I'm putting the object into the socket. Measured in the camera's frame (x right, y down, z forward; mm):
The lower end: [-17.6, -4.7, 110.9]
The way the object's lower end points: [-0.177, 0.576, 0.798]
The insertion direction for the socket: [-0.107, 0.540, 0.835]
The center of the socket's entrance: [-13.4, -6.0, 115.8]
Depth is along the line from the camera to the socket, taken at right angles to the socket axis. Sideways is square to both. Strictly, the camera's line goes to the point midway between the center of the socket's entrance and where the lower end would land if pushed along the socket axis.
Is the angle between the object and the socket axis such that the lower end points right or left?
Left
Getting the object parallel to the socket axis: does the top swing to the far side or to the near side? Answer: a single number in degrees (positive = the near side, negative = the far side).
3
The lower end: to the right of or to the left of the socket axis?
Left
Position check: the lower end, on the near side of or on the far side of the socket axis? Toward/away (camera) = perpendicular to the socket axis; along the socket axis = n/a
Near side
